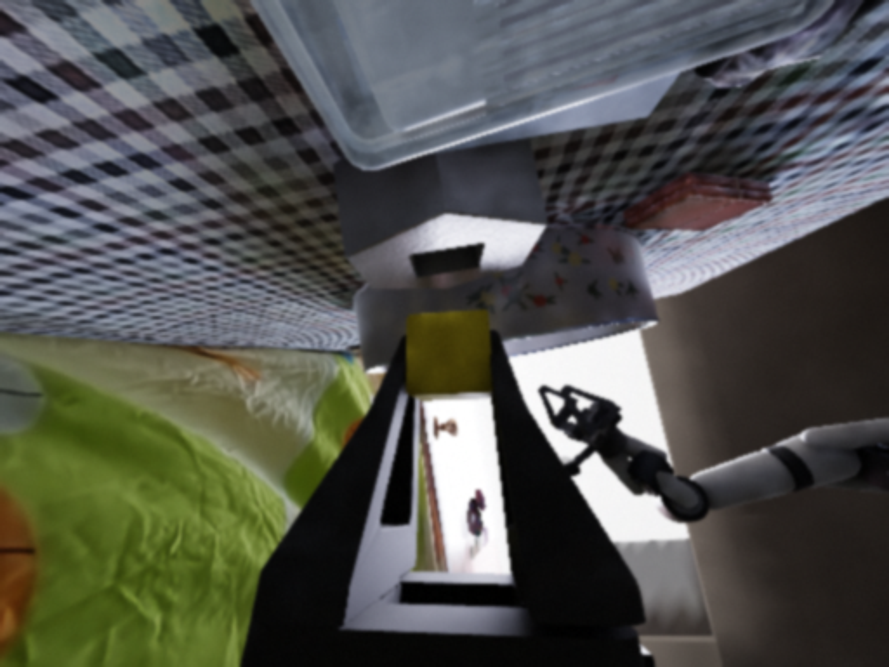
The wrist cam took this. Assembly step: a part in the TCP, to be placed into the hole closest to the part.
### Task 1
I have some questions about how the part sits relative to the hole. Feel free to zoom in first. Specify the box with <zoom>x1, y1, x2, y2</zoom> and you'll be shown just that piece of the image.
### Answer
<zoom>270, 140, 570, 440</zoom>
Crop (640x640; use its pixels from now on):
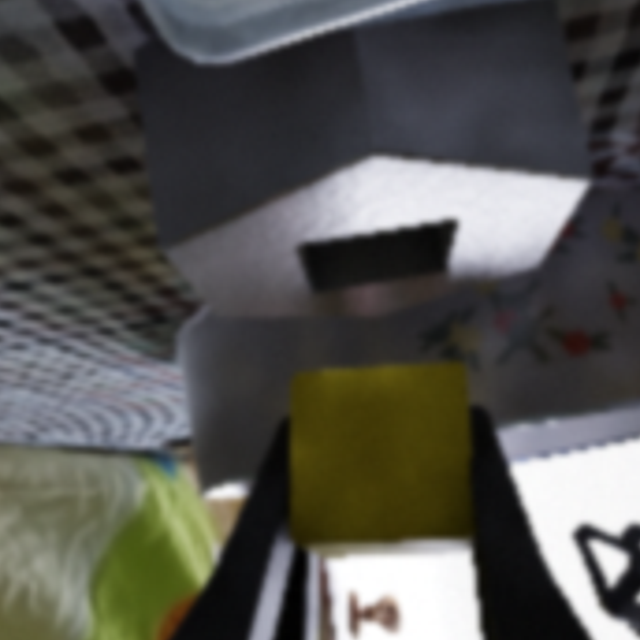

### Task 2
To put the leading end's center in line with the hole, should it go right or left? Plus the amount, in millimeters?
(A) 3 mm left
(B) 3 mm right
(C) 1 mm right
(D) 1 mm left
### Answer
B

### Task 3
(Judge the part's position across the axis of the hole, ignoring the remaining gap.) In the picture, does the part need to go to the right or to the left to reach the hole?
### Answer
It needs to go to the right.

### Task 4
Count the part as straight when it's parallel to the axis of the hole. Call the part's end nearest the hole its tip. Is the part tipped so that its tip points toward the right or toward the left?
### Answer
Its tip points toward the right.

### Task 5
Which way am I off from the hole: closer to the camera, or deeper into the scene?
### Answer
Closer to the camera.

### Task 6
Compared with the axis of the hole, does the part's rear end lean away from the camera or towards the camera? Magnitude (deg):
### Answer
9° towards

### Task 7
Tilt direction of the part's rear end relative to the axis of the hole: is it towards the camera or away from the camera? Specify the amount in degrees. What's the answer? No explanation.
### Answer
9° towards

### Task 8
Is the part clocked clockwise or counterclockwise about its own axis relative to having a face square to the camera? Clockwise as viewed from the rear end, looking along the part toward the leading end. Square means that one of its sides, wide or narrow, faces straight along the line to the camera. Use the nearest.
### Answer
counterclockwise

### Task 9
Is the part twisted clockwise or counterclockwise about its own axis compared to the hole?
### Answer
counterclockwise

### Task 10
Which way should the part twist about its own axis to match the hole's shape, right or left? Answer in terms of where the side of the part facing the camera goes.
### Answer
right

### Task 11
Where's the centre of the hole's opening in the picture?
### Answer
(378, 259)

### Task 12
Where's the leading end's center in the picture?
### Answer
(385, 390)

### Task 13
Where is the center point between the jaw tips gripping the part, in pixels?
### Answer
(386, 425)

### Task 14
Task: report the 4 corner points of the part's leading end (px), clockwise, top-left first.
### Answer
(289, 369), (466, 358), (464, 407), (320, 416)

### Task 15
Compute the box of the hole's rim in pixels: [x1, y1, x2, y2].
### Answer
[294, 217, 460, 293]

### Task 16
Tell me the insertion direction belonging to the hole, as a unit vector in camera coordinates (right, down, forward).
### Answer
[-0.16, -0.98, 0.13]

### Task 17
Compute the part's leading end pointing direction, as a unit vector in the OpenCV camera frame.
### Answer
[-0.03, -0.96, 0.27]

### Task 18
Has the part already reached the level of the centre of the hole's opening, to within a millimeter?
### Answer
no

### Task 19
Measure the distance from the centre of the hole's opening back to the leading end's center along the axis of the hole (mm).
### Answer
30

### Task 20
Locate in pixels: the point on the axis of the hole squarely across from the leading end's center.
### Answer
(402, 402)

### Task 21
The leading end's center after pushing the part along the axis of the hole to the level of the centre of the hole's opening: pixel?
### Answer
(357, 227)

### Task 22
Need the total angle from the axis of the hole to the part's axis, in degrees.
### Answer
11
